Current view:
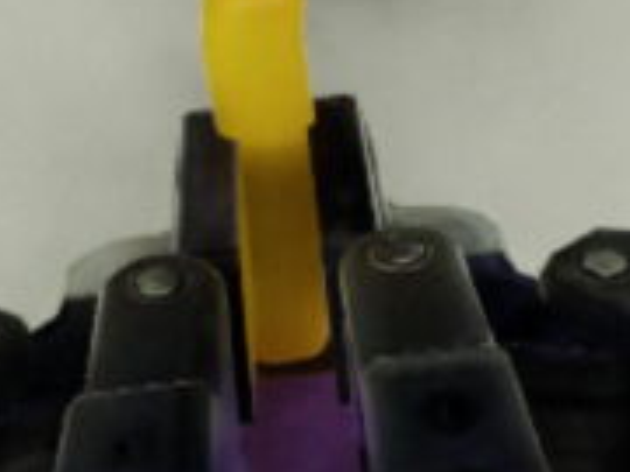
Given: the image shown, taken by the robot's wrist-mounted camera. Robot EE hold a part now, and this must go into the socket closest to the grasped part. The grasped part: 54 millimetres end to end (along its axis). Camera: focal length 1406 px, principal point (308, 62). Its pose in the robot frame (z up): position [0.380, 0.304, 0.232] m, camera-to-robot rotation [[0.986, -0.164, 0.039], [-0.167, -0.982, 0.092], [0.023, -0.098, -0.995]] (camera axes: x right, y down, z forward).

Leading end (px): (286, 345)
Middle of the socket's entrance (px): (298, 342)
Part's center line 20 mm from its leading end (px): (273, 215)
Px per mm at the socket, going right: 7.4
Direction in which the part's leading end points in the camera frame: [0.07, 0.91, 0.42]
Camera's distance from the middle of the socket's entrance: 19.4 cm
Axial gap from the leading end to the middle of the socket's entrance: 3 mm
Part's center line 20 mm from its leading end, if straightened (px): (273, 214)
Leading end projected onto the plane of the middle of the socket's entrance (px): (287, 362)
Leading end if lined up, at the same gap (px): (296, 325)

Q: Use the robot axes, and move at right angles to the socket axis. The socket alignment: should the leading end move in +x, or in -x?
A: +x

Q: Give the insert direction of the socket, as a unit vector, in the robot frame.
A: [-0.06, -0.86, -0.50]

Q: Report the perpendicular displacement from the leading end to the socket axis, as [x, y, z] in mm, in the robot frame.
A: [1.8, 2.1, -3.8]

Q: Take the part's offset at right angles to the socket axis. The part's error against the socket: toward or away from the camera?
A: Toward

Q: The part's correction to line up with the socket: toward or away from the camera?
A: Away
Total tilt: 0.3°
